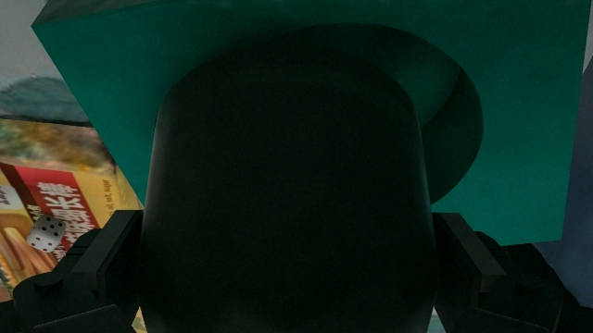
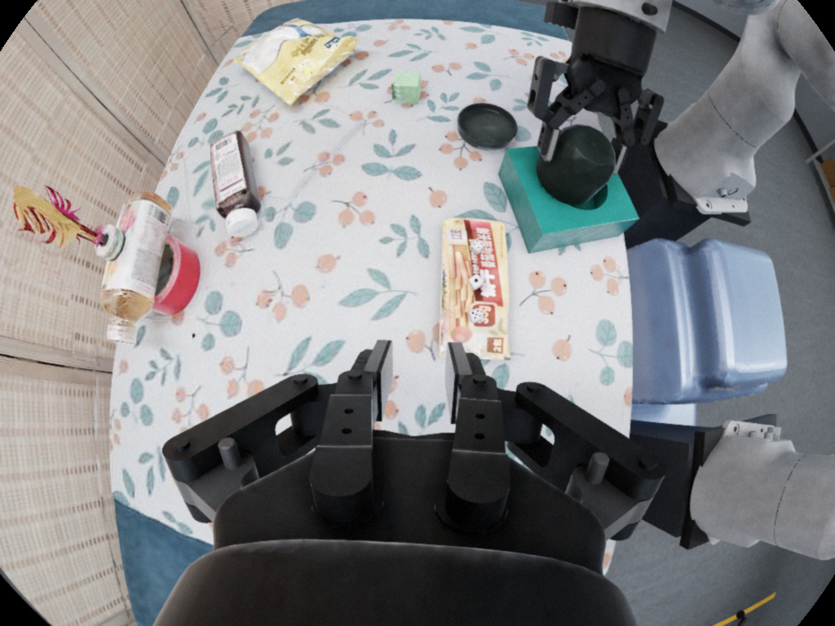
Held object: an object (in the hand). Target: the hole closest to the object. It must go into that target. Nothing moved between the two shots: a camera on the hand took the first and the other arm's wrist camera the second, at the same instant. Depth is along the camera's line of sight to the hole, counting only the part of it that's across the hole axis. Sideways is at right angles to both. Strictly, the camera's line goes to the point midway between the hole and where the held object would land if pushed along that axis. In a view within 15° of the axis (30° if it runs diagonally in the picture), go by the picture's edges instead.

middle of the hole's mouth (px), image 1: (343, 142)
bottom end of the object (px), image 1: (287, 148)
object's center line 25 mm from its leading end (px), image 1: (288, 218)
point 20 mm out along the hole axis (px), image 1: (344, 191)
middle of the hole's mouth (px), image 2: (577, 180)
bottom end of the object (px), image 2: (566, 175)
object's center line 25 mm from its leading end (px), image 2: (576, 164)
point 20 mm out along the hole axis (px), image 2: (584, 170)
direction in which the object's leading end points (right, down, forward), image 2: [-0.04, 0.11, 0.99]
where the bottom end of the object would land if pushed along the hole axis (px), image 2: (565, 177)
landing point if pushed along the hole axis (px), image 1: (288, 136)
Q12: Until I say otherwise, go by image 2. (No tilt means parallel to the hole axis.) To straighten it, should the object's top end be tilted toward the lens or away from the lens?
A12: Away from the lens, 3 degrees.
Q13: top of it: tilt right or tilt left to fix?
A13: left
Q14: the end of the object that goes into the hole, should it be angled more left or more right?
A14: right
